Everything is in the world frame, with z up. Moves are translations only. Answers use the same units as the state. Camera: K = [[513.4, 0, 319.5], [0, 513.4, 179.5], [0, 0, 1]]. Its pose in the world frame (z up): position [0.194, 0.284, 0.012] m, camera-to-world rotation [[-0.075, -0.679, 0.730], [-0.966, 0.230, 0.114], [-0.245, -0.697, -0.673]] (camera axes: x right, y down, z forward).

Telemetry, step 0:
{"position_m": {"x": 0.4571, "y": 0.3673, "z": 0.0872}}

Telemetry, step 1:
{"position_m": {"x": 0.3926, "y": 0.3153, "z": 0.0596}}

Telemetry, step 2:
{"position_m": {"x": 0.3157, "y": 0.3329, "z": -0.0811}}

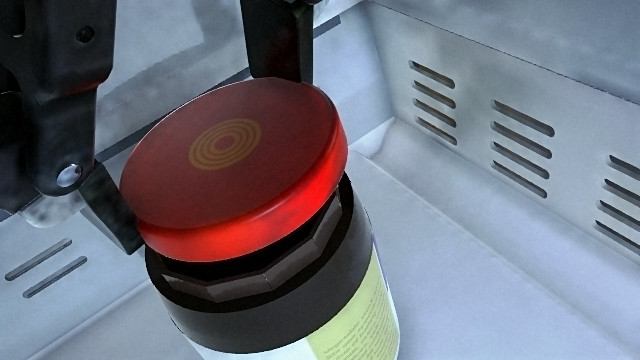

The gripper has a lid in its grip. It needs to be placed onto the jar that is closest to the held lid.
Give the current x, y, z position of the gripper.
{"x": 0.3157, "y": 0.3329, "z": -0.0811}
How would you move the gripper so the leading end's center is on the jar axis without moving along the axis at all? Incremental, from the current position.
{"x": -0.0062, "y": 0.0019, "z": 0.0000}
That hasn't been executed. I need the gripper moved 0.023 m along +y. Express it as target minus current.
{"x": 0.0000, "y": 0.0230, "z": 0.0000}
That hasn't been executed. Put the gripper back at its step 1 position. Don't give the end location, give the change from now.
{"x": 0.0769, "y": -0.0176, "z": 0.1407}
